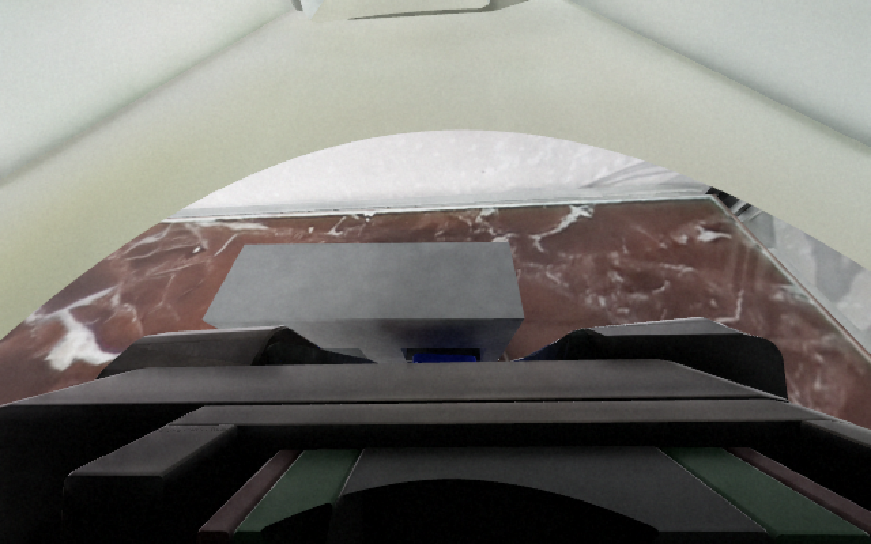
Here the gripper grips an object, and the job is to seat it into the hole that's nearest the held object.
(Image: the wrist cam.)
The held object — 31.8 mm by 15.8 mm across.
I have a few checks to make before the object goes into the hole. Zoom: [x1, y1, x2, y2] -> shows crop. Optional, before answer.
[360, 270, 510, 420]
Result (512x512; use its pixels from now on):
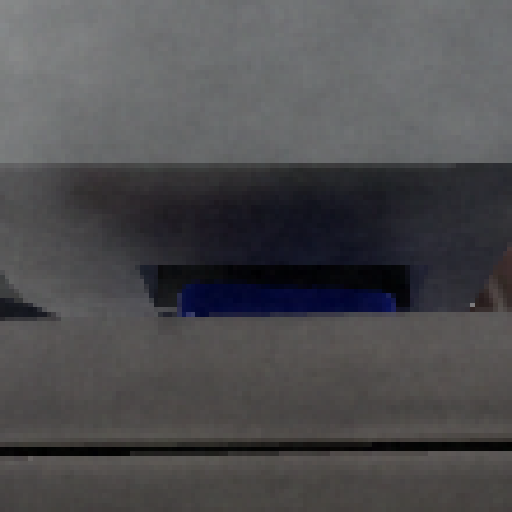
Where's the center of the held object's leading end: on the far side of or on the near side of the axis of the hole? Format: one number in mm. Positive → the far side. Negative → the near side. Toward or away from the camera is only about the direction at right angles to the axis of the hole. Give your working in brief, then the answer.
Leading end at x=285, y=297, hole at x=282, y=288
Gap along the axis ≈ 0.6 mm
Pushed straight in, it lands at x=285, y=292
Its miss has a component of 3.9 px to the far side
Scale that way ≈ 2.42 px/mm
Offset = 3.9 / 2.42 = 1.6 mm
=> 1.6
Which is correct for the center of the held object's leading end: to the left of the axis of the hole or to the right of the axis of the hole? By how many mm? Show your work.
Leading end at x=285, y=297, hole at x=282, y=288
Gap along the axis ≈ 0.6 mm
Pushed straight in, it lands at x=285, y=292
Its miss has a component of 2.3 px right
Scale that way ≈ 8.05 px/mm
Offset = 2.3 / 8.05 = 0.3 mm
=> Right, 0.3 mm
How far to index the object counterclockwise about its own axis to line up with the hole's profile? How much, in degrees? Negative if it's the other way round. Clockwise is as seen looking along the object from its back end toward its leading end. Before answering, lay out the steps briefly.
Across its leading end, its midline runs from x=179, y=292 to x=388, y=302
Matched to the hole, that would run from x=179, y=297 to x=391, y=297
So it's rolled about 9° clockwise
=> 9
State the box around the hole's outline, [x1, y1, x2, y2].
[136, 265, 430, 309]
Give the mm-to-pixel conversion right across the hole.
8.1
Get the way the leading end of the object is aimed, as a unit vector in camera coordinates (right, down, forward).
[0.00, -0.82, 0.57]
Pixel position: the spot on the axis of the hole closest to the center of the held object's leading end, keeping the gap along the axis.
x=282, y=293
